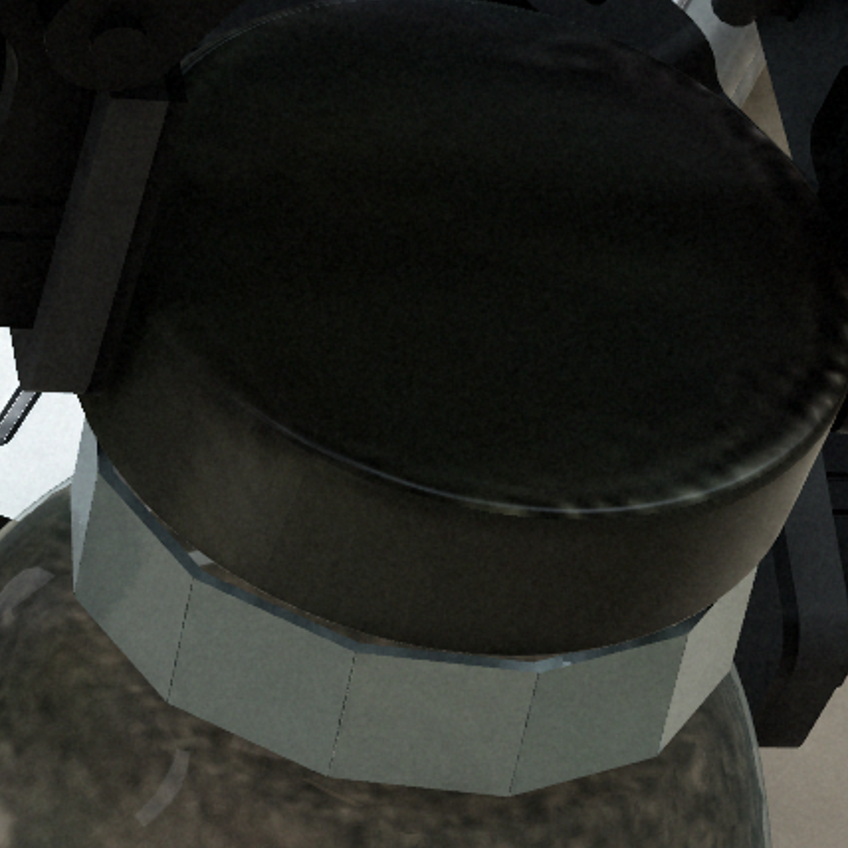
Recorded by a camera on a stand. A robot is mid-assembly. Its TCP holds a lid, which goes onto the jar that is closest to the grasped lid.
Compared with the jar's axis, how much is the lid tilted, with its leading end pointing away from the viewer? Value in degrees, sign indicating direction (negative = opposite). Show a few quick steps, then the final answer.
If it were straight, the lid would be seen about 55° from end-on
It's seen about 48° from end-on
Its tail end leans 55 - 48 = 7° toward the viewer, so its leading end points away from the viewer
Final answer: 7
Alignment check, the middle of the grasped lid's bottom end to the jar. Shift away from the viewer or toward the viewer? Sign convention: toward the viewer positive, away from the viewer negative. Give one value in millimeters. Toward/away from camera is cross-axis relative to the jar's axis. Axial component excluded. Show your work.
Leading end at (434, 382), jar at (428, 454)
Gap along the axis ≈ 4.8 mm
Pushed straight on, it lands at (424, 425)
Its miss has a component of 27.1 px away from the viewer
Scale that way ≈ 6.45 px/mm
Offset = 27.1 / 6.45 = 4.2 mm
Final answer: 4.2
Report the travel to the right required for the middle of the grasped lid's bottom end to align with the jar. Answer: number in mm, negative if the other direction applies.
0.9
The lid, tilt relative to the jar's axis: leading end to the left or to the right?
left
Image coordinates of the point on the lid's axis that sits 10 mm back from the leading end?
(460, 302)
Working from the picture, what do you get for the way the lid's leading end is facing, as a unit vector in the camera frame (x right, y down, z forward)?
[-0.21, 0.70, 0.68]
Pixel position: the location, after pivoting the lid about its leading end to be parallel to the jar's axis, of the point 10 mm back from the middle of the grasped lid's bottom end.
(456, 291)
